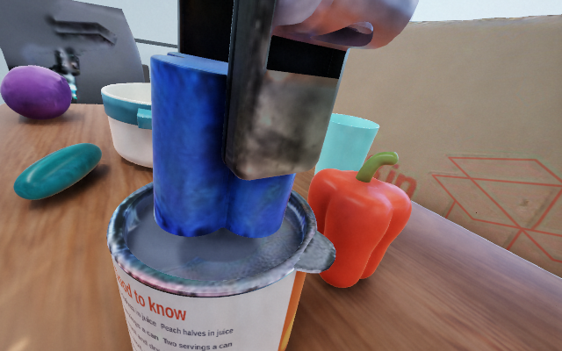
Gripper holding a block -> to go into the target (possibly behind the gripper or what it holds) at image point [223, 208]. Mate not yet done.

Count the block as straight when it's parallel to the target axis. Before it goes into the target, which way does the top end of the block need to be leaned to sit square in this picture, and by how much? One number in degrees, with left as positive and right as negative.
4°

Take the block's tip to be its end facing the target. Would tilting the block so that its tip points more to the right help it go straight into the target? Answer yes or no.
yes

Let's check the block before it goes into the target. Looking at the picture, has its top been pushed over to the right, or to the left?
Right

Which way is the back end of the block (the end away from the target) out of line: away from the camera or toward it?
Toward it

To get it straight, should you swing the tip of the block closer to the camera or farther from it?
closer

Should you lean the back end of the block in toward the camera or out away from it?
away
